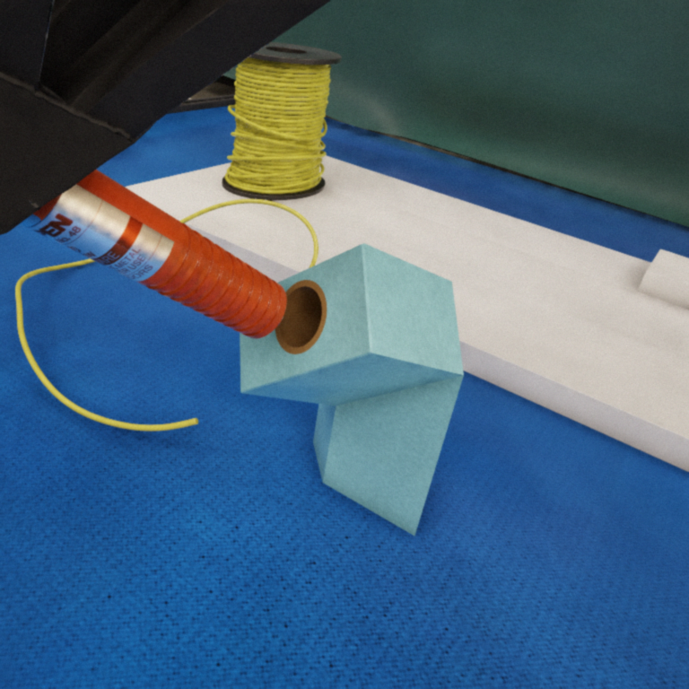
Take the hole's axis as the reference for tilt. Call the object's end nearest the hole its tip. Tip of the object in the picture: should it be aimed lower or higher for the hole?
higher
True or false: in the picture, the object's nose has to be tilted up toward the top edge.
True
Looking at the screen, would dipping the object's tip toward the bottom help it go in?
No
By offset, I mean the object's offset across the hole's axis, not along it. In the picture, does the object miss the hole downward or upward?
It misses downward in the picture.
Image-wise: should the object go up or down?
Up
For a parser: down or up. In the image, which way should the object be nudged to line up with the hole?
up
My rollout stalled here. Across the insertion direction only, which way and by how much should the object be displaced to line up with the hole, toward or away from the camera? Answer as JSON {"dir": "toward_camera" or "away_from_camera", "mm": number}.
{"dir": "toward_camera", "mm": 2}
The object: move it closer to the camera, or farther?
Closer
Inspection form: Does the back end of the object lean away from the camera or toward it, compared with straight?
The back end leans 4° toward the camera.
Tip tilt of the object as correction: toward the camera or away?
As correction, the tip should be tilted 4° toward the camera.
